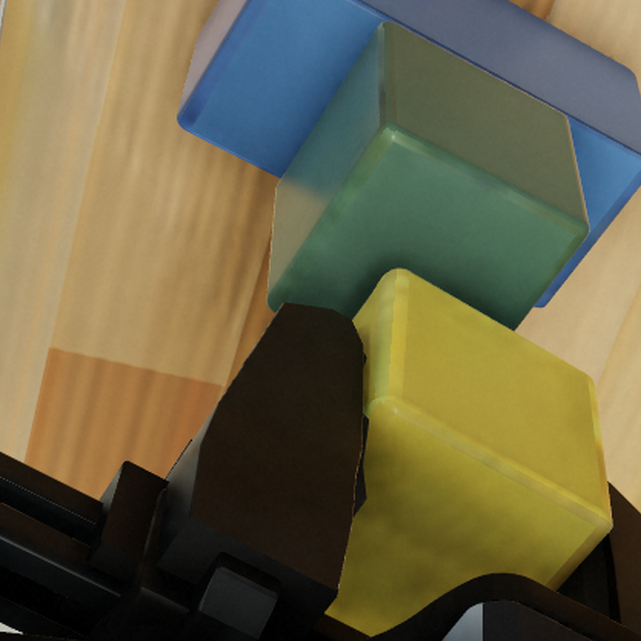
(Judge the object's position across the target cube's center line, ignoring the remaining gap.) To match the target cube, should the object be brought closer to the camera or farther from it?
Closer
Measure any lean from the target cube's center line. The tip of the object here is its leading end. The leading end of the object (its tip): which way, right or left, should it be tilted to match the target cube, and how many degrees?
Left, 2°
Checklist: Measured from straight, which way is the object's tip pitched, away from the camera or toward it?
The tip is pitched 5° away from the camera.
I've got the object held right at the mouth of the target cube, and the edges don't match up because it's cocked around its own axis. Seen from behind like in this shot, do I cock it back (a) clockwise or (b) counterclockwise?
b
